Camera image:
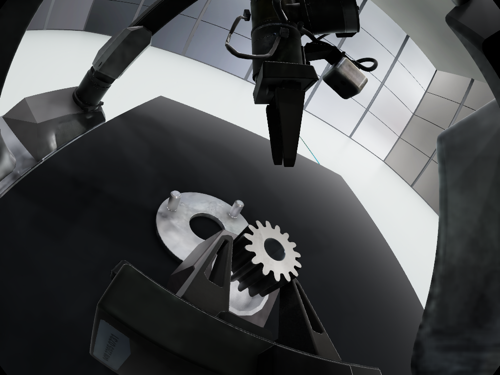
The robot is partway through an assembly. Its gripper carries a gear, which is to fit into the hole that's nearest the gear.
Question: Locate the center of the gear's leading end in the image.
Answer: [251, 267]
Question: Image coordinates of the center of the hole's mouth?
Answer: [243, 279]
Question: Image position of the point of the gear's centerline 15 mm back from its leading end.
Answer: [264, 257]
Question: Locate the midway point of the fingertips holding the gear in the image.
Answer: [259, 258]
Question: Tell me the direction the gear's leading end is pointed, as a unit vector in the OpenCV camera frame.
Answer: [-0.53, 0.66, 0.53]
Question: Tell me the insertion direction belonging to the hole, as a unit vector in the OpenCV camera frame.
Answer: [-0.65, 0.49, 0.58]
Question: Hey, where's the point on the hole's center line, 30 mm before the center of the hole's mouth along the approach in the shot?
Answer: [274, 269]
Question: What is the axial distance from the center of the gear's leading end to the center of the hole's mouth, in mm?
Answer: 14.2
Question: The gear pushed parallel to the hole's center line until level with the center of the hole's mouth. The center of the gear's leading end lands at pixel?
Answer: [238, 272]
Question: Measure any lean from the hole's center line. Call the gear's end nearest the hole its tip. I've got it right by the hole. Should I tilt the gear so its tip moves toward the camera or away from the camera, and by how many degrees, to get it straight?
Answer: Tip toward the camera, 2.9°
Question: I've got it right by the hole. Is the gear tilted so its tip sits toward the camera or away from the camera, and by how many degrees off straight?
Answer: Tip away from the camera, 2.9°
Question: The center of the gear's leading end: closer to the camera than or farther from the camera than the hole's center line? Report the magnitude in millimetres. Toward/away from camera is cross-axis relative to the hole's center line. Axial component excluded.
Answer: 2.3 mm closer
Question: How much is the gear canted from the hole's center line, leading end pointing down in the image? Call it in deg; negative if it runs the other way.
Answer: 12.2
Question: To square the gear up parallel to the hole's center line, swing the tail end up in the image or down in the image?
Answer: Down
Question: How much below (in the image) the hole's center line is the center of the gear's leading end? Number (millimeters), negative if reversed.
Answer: -5.9
